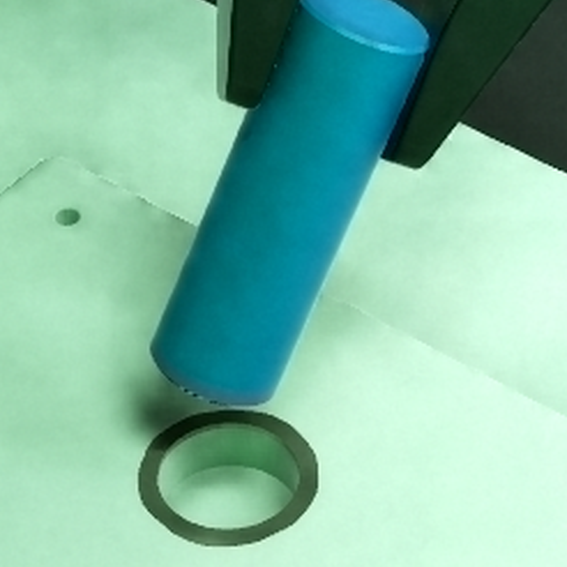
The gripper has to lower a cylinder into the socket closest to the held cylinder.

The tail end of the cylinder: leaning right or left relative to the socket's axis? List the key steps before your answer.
Lower end at (212, 369)
30 mm back along its center line: (303, 159)
If it were straight, that would be at (207, 183)
The difference has a component of 97.8 px right
At about 8.94 px/mm, that's 97.8 / 8.94 = 10.9 mm
Its tail end leans asin(10.9 / 30) = 21° that way, so its lower end points left
Answer: right

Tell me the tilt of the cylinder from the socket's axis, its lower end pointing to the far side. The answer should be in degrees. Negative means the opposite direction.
-15

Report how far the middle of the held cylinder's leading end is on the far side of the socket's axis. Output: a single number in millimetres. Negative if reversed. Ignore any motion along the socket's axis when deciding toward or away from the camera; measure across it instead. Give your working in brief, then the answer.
Lower end at (212, 369), socket at (229, 474)
Gap along the axis ≈ 12.3 mm
Pushed straight in, it lands at (214, 438)
Its miss has a component of 36.4 px to the far side
Scale that way ≈ 6.1 px/mm
Offset = 36.4 / 6.1 = 6.0 mm
Answer: 6.0
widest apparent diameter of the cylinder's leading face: 135 px
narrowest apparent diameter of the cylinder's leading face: 65 px
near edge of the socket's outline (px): (230, 529)
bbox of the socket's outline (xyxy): [158, 423, 299, 528]
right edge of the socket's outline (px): (300, 472)
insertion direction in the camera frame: [-0.09, 0.71, 0.70]
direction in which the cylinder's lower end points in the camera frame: [-0.41, 0.82, 0.40]
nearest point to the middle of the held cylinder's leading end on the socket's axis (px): (227, 405)
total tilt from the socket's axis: 26°
